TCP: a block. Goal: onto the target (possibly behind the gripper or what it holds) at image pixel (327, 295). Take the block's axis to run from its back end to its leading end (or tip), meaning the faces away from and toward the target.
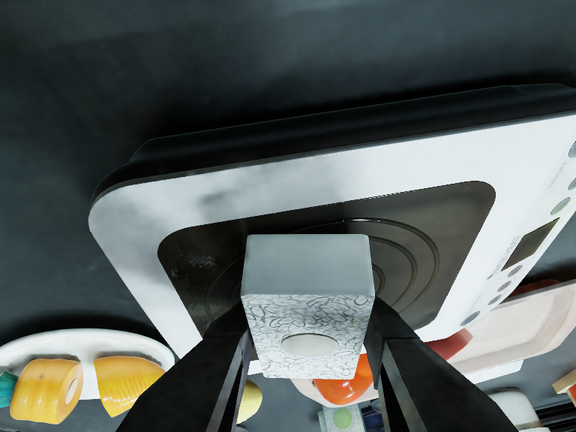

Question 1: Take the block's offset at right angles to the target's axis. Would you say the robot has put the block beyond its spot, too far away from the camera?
No
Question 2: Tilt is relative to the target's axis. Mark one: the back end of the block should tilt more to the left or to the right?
right
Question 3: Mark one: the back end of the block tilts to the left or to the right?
left
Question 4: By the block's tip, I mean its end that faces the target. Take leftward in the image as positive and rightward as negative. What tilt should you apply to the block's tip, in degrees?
11°
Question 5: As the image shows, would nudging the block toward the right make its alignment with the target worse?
No
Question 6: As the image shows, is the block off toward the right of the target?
No
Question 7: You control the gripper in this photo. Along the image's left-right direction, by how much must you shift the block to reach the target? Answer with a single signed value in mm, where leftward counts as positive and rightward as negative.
-7.1 mm
